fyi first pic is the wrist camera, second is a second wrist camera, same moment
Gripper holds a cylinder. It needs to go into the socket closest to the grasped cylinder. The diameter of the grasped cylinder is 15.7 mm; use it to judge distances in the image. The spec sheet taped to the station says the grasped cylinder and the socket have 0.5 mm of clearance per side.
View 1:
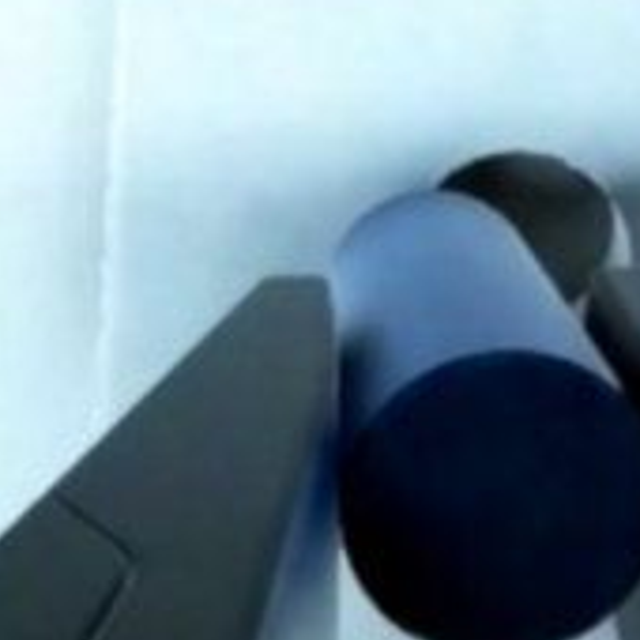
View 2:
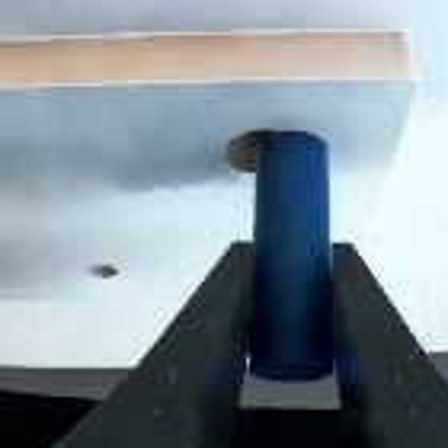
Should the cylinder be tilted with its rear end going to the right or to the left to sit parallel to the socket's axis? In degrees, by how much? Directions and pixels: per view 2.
right, 5 degrees
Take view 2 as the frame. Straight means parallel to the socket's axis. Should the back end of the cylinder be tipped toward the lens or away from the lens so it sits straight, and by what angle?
Toward the lens, 2°
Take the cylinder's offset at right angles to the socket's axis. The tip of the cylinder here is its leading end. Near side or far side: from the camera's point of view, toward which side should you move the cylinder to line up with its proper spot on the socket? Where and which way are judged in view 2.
Far side
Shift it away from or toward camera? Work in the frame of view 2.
Away
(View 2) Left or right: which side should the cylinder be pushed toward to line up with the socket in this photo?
left
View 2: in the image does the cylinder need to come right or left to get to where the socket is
left
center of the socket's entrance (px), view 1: (517, 264)
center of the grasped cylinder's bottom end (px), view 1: (430, 294)
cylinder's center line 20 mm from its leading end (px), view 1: (453, 361)
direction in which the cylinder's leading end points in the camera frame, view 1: [0.03, -0.12, 0.99]
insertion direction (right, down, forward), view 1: [0.12, -0.16, 0.98]
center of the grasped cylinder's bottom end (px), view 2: (291, 149)
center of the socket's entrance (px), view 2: (262, 152)
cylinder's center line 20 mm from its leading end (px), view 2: (291, 233)
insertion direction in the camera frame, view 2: [-0.06, -0.80, 0.59]
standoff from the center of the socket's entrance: 1 mm
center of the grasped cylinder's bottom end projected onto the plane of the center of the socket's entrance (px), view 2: (291, 145)
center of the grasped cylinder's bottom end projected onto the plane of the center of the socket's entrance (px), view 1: (430, 290)
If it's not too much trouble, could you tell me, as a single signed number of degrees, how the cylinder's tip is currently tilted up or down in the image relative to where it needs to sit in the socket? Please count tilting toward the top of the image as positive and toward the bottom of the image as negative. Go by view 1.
-2°
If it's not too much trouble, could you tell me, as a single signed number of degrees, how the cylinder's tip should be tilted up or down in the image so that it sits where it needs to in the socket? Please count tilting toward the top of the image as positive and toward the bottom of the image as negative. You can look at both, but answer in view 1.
+2°
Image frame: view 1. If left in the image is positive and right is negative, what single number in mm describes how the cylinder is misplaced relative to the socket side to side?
+6 mm
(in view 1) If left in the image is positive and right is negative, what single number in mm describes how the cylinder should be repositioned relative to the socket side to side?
-6 mm
